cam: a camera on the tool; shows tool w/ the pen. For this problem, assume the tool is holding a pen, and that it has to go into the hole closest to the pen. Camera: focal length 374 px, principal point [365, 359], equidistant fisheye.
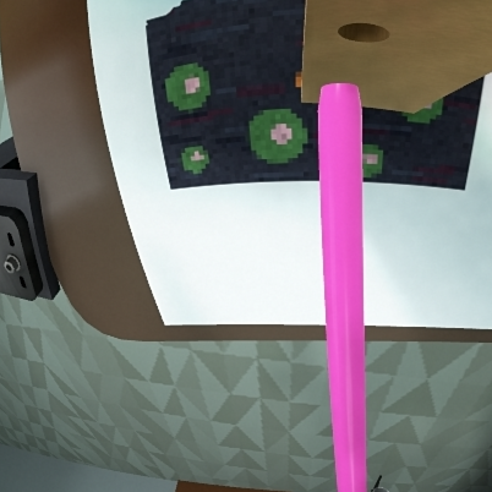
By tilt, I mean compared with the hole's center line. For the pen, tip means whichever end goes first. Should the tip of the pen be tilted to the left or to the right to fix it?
The tip should be tilted to the right.
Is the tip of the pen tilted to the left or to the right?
The tip is tilted to the left.
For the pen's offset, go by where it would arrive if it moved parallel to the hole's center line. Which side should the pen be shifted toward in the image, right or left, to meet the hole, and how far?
Right, 3.1 mm
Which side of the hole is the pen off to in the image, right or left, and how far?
Left, 3.1 mm
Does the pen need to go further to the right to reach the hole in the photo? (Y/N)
Y
